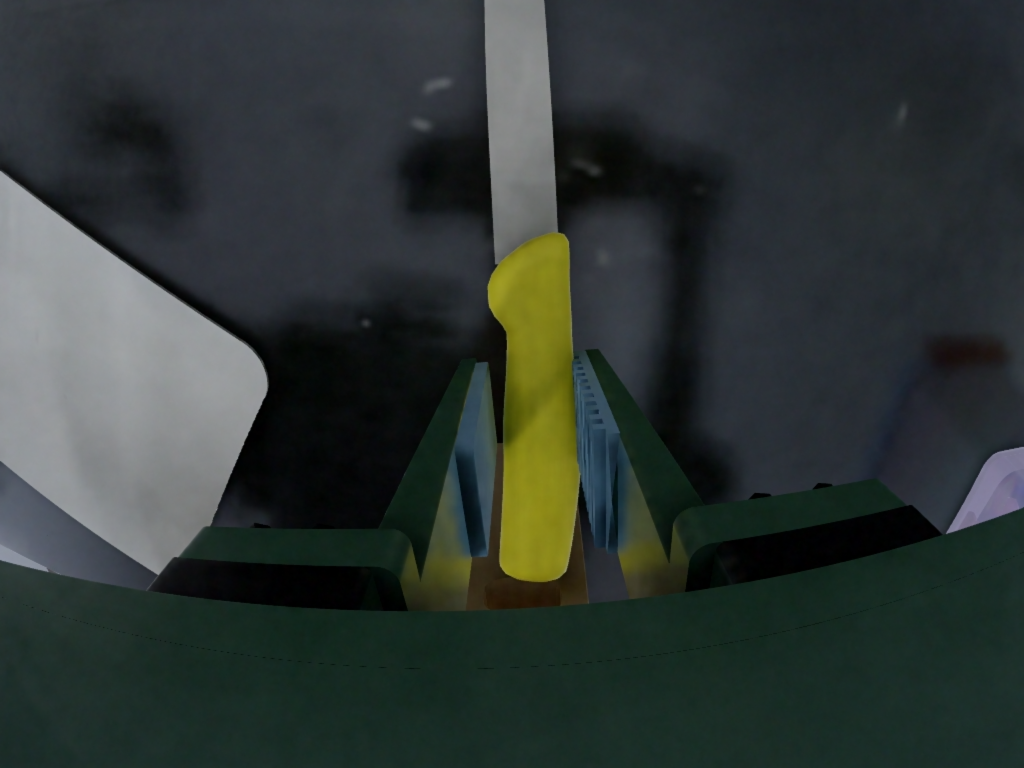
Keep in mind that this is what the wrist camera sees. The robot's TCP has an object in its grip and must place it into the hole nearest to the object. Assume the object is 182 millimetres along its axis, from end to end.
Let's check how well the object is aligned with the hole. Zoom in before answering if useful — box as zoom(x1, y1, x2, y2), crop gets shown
zoom(310, 320, 690, 700)
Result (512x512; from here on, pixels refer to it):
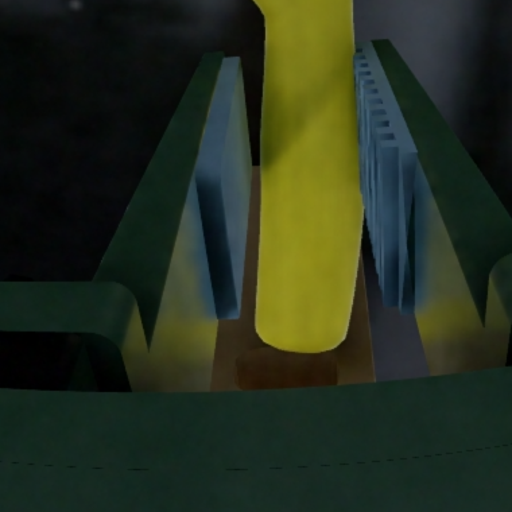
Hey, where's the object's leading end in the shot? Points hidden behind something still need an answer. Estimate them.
[304, 346]
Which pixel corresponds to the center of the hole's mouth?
[285, 371]
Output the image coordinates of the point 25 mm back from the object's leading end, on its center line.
[306, 250]
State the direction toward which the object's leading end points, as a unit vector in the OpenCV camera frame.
[0.01, 0.94, 0.34]
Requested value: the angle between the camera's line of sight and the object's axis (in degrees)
49
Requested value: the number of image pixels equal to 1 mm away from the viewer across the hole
3.6
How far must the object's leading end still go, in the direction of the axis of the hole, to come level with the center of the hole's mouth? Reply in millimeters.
8.5 mm
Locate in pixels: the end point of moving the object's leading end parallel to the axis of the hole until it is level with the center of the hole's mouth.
[305, 369]
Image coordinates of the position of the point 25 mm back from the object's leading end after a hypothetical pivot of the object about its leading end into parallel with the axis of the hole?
[303, 267]
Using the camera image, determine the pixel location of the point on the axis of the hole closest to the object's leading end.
[284, 349]
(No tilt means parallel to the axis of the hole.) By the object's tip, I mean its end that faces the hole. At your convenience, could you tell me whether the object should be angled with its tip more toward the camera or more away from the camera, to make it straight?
Away
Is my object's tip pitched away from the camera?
No.
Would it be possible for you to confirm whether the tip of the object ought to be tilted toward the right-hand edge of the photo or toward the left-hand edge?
It ought to be tilted toward the right-hand edge.
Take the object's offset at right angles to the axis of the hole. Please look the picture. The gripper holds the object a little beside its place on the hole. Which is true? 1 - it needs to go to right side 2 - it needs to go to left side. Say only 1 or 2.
2
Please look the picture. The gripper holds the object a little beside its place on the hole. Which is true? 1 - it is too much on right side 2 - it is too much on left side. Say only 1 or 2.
1
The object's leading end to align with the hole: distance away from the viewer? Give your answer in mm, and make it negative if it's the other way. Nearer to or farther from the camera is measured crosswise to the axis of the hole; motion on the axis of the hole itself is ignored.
-0.4
